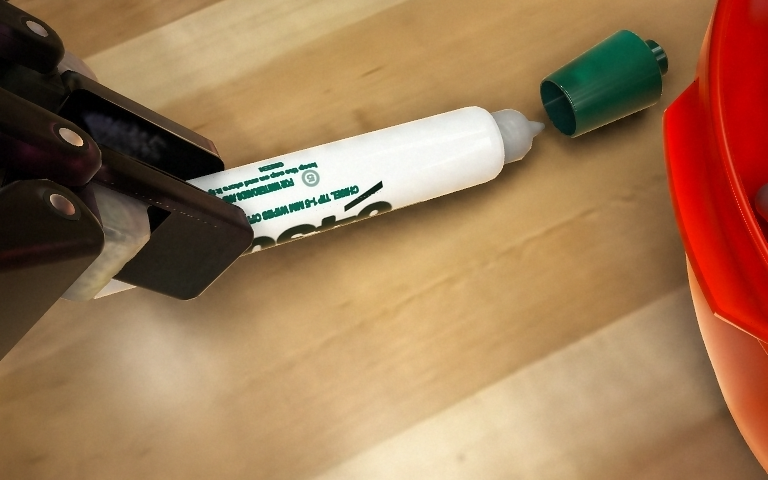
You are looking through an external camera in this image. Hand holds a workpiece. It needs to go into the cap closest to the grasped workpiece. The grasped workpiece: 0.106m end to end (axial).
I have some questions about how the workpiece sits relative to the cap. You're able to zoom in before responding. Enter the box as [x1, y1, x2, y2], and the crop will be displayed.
[360, 10, 640, 290]
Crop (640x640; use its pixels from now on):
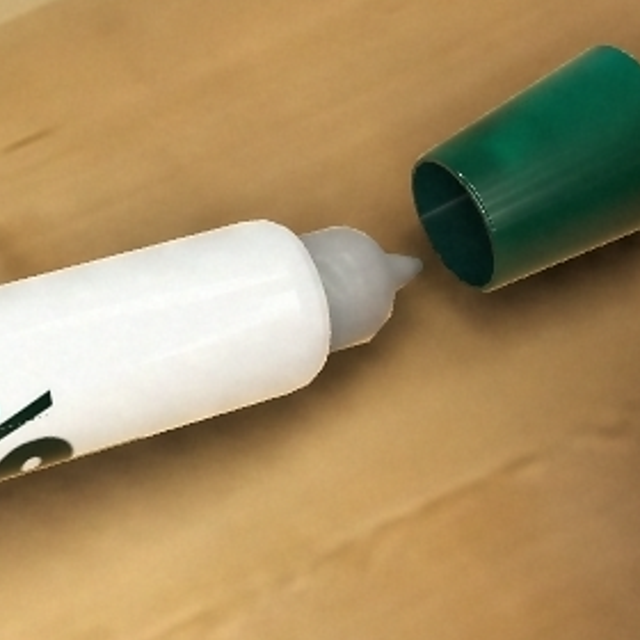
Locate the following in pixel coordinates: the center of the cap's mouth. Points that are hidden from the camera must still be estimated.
(453, 224)
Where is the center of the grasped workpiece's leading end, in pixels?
(419, 264)
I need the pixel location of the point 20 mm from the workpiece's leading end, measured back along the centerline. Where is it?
(245, 313)
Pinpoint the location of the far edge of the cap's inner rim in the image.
(429, 237)
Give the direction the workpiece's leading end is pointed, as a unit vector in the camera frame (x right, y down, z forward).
[0.91, -0.28, 0.31]
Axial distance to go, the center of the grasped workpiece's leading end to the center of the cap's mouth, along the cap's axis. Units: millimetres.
5 mm
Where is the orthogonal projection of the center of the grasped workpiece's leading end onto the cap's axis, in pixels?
(415, 244)
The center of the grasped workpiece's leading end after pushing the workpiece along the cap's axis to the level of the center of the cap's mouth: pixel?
(457, 244)
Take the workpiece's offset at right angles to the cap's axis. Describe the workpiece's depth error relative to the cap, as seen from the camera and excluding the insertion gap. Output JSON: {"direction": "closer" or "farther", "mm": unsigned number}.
{"direction": "farther", "mm": 1}
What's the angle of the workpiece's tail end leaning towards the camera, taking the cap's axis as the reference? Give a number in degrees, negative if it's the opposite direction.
8
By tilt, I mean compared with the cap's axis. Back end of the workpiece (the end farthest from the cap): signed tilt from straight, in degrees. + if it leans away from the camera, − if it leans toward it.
-8°
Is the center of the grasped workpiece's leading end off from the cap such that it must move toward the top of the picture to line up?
Yes
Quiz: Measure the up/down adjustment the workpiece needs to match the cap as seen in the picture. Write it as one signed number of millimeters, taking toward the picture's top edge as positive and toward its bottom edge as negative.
+2 mm
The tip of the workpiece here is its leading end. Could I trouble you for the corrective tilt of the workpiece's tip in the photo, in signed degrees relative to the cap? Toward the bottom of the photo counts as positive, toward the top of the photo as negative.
-10°
